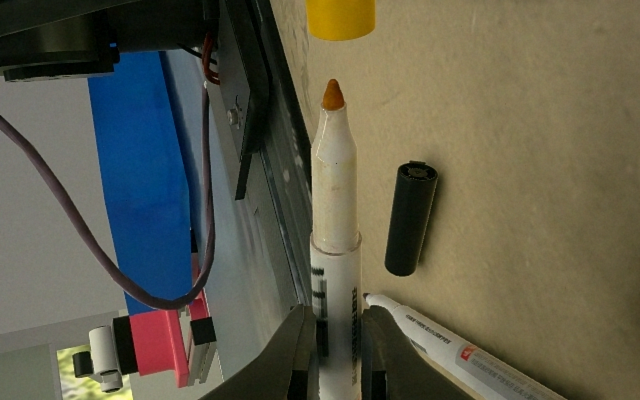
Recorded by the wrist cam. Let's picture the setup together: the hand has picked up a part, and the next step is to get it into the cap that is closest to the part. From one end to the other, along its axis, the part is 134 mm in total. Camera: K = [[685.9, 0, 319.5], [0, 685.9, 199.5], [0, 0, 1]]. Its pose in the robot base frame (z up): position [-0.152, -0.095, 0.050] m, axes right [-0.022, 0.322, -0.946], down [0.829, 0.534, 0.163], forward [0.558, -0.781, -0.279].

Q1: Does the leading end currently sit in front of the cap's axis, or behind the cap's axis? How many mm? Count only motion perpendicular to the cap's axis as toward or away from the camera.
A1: In front, 6 mm
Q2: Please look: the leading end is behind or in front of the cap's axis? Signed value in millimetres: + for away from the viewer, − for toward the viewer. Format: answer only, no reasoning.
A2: -6
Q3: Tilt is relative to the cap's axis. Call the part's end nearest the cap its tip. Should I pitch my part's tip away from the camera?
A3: Yes.
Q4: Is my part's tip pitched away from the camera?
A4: No.
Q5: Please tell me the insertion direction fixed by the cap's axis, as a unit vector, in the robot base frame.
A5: [-0.99, 0.00, 0.11]
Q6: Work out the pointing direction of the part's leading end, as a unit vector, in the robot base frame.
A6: [-0.99, 0.07, 0.08]
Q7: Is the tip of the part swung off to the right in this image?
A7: Yes.
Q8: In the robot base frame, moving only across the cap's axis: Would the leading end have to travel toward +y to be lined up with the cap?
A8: No
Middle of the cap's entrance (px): x=342, y=27
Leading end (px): x=333, y=79
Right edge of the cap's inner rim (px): x=371, y=25
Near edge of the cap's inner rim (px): x=343, y=39
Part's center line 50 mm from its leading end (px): x=337, y=297
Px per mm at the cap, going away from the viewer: 2.4
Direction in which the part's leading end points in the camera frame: [-0.03, -0.78, -0.63]
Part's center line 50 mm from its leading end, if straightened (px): x=350, y=306
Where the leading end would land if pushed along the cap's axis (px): x=330, y=44
